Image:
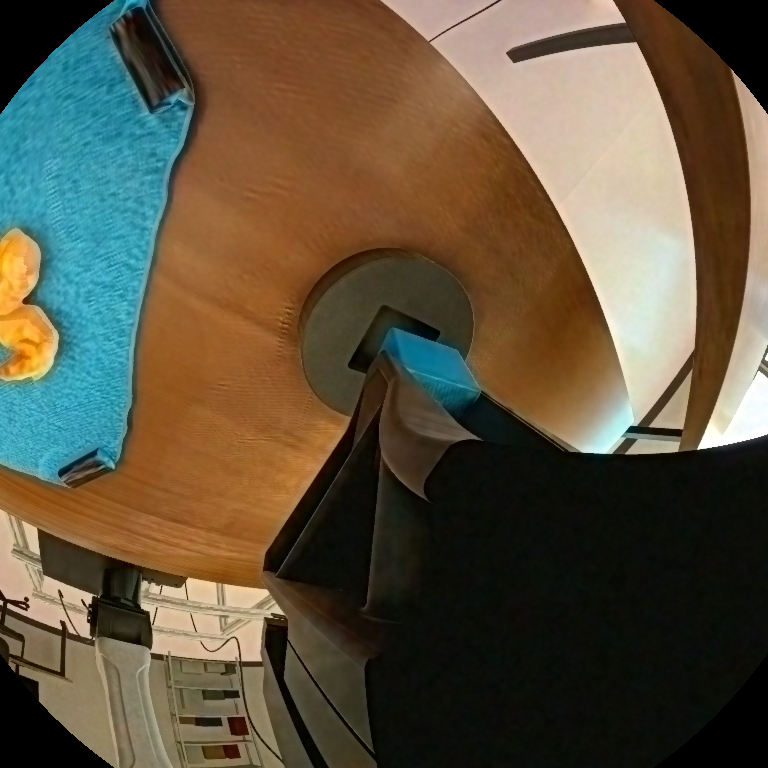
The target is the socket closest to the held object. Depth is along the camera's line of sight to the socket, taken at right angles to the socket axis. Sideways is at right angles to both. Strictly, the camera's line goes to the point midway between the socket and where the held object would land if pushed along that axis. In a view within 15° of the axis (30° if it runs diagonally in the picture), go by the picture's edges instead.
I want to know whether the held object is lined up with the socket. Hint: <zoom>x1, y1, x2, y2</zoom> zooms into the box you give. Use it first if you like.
<zoom>290, 240, 480, 430</zoom>
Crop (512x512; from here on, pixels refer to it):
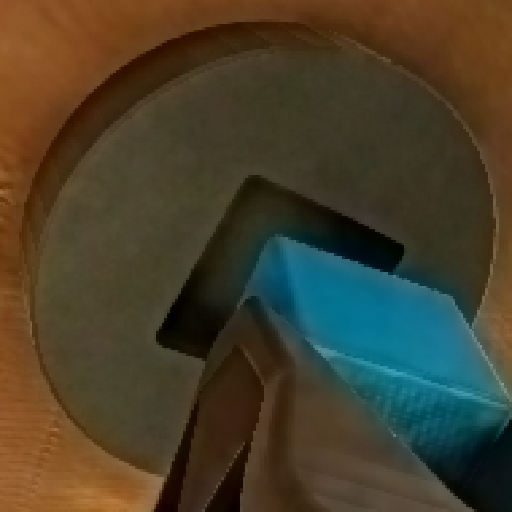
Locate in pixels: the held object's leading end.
(325, 344)
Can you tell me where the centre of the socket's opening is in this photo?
(284, 293)
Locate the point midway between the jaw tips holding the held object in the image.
(338, 352)
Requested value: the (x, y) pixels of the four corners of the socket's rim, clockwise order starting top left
(249, 170), (409, 247), (312, 395), (151, 343)
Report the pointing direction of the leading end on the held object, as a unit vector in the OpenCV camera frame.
[-0.10, -0.57, 0.82]
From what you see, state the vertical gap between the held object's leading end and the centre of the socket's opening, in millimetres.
21.7 mm
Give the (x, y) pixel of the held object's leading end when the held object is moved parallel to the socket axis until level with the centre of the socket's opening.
(275, 276)
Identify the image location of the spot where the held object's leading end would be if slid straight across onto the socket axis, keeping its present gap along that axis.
(334, 362)
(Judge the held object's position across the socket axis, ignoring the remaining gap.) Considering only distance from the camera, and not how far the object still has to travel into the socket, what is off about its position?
It is too close to the camera
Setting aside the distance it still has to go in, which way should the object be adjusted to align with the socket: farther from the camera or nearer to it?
Farther
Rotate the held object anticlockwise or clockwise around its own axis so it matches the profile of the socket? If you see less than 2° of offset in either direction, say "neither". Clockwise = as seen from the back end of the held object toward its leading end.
clockwise
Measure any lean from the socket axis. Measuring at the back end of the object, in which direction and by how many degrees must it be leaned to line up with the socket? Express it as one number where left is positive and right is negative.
-10.3°
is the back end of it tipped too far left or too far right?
left
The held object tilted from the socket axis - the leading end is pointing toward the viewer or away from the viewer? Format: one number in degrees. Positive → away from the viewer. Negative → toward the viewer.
8.4
